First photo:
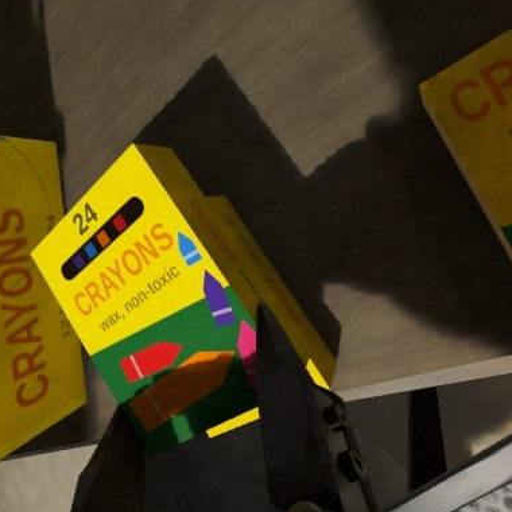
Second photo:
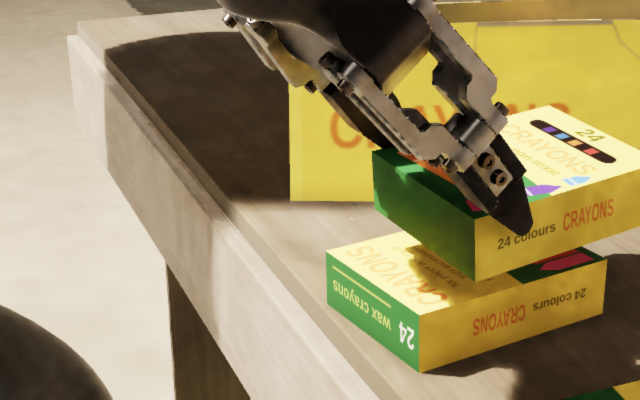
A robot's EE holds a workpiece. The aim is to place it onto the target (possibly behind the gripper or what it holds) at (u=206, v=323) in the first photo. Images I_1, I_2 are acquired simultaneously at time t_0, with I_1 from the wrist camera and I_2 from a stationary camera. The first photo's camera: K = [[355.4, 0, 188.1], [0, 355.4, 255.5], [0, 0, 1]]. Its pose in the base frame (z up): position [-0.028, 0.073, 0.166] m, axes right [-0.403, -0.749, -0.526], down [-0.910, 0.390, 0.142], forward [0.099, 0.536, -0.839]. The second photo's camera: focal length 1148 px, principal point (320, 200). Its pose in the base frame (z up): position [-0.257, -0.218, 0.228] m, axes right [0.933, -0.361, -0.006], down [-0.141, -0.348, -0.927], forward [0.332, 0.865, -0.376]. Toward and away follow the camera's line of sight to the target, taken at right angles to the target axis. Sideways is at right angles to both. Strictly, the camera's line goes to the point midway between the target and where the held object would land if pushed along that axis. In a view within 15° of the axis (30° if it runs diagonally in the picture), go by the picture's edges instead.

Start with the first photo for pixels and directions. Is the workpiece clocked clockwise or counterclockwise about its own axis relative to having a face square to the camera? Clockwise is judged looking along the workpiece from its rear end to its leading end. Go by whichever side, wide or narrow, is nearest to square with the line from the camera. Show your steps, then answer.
Across its leading end, its midline runs from (118, 199) to (240, 386)
Square to the camera, that would run from (132, 188) to (222, 393)
So it's rolled about 11° counterclockwise
Answer: counterclockwise
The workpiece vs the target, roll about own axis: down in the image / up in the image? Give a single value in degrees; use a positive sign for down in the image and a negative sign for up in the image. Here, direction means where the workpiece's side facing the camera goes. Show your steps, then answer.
Across its leading end, its midline runs from (118, 199) to (240, 386)
Matched to the target, that would run from (119, 198) to (239, 387)
So it's rolled about 1° up in the image
Answer: -1
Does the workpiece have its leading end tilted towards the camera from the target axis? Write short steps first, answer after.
If it were straight, the workpiece would be seen about 37° from end-on
It's seen about 31° from end-on
Its rear end leans 37 - 31 = 6° towards the camera, so its leading end points away from the camera
Answer: no
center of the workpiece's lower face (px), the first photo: (176, 288)
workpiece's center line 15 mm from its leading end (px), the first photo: (158, 296)
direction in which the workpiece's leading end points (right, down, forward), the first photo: [0.45, -0.13, 0.89]
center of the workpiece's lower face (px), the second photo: (515, 214)
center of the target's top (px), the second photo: (465, 255)
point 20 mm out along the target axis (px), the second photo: (467, 210)
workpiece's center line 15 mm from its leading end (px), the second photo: (518, 182)
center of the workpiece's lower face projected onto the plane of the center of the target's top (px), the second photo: (512, 251)
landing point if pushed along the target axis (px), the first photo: (196, 280)
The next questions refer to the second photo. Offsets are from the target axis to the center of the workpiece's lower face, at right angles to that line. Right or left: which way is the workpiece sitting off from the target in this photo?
right
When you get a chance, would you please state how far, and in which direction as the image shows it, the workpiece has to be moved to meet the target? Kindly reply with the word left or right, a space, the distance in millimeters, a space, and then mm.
left 19.7 mm
